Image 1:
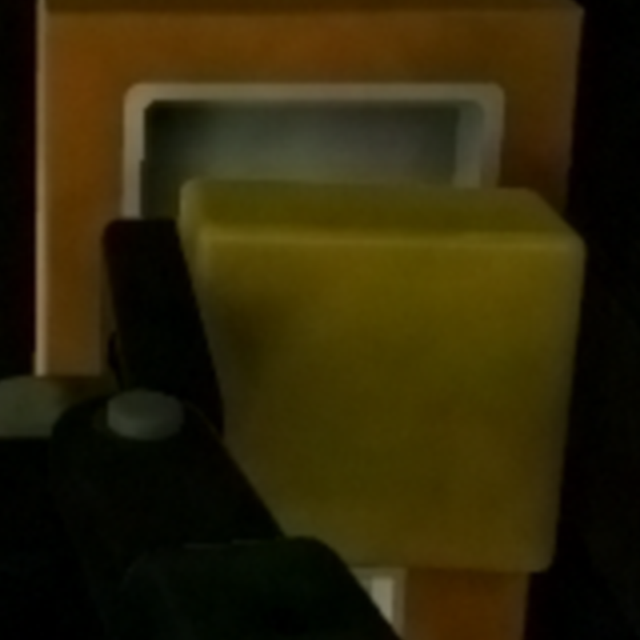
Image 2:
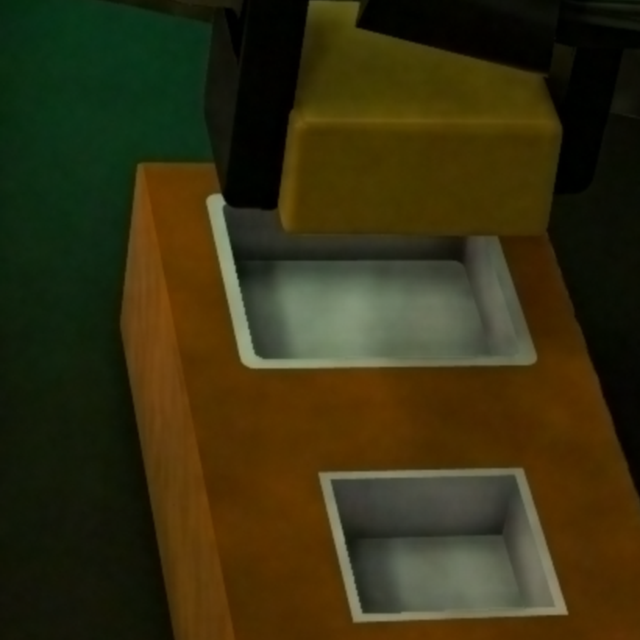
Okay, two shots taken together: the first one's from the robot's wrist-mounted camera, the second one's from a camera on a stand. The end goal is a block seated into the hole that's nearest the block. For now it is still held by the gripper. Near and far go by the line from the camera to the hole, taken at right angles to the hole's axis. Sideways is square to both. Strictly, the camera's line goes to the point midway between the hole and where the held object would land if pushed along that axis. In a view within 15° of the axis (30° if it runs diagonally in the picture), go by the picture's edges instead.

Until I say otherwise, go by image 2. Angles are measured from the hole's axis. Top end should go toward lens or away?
toward

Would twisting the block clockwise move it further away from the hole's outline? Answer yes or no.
Yes

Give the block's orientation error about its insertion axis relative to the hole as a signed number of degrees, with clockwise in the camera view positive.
2°

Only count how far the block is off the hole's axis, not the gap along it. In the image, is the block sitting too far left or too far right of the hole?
Right

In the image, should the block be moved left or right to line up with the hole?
Left

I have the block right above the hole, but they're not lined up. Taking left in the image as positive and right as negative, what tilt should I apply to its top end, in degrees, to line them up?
-2°

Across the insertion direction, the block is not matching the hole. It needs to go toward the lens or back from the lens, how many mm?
Back from the lens, 1.3 mm.
